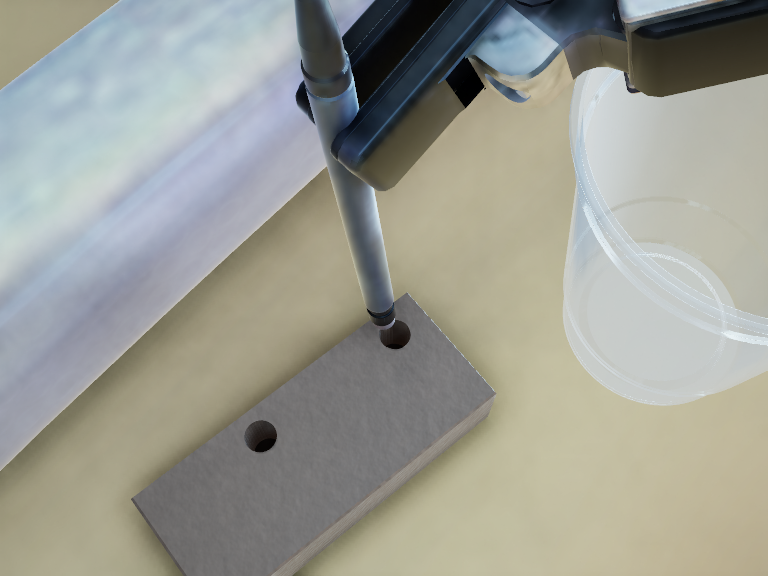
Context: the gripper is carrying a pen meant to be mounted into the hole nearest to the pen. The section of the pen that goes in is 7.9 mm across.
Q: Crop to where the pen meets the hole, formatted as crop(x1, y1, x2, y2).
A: crop(310, 260, 440, 390)
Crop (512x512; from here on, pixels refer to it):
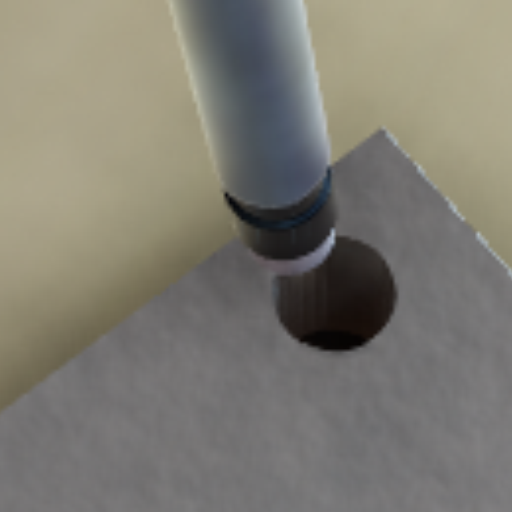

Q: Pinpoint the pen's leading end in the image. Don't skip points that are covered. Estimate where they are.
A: [290, 234]

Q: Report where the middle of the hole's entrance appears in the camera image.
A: [334, 292]

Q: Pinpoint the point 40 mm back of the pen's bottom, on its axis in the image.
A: [241, 23]

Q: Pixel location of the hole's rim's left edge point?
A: [271, 292]

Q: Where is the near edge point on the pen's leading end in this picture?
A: [289, 278]

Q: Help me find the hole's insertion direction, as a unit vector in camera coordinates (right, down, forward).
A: [0.00, 0.39, 0.92]

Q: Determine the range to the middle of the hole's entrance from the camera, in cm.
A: 26.6 cm

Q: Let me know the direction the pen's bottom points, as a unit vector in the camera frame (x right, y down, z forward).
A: [0.07, 0.35, 0.93]

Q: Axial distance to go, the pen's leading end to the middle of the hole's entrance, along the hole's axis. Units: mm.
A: 8.5 mm

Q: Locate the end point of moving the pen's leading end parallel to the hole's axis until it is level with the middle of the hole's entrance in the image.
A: [290, 276]

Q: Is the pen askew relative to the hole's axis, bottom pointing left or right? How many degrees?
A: Right, 4 deg

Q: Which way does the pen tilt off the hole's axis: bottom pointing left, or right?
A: Right

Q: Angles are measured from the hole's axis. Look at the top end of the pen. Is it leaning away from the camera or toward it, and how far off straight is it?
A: Toward the camera, 2 degrees

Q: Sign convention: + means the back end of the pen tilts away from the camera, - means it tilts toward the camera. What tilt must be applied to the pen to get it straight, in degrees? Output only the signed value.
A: +2

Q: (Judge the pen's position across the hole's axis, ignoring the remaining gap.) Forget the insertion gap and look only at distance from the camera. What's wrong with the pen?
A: Too far from the camera.

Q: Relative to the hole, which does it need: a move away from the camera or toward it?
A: toward
